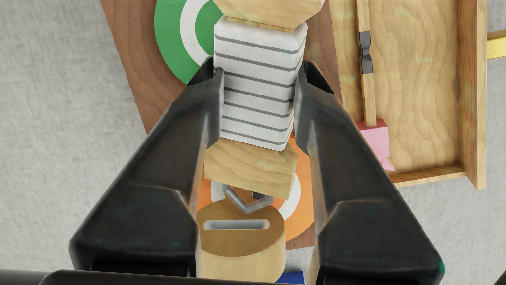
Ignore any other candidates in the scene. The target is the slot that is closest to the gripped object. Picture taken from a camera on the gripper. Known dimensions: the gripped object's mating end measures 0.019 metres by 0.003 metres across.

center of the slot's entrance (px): x=236, y=224
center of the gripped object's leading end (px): x=245, y=212
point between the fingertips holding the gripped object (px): x=254, y=84
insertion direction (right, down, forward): [0.04, 0.89, 0.45]
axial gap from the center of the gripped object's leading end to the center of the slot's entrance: 2.3 mm
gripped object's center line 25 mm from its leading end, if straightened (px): x=242, y=152
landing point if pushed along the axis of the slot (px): x=246, y=217
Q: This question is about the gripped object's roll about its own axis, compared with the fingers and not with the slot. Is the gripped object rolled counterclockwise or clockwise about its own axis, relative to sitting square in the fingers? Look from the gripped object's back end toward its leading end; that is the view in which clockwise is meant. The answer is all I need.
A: clockwise
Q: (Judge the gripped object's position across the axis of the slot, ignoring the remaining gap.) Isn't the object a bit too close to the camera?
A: No
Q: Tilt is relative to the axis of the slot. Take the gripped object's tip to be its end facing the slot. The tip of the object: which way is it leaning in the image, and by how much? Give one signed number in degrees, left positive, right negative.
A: 5°
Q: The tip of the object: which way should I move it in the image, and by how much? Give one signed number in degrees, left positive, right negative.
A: -5°
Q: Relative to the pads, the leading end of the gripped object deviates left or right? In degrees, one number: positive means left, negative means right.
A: 0
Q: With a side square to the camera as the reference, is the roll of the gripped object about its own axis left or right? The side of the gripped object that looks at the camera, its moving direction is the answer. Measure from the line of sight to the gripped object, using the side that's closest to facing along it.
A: left
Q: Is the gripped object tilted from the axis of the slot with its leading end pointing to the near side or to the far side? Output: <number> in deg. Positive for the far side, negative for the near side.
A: 13
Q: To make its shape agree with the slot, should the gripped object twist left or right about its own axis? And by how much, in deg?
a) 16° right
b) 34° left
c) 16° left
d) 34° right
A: a
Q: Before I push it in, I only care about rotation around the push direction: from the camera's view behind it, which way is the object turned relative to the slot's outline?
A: Clockwise
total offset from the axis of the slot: 5.3 mm
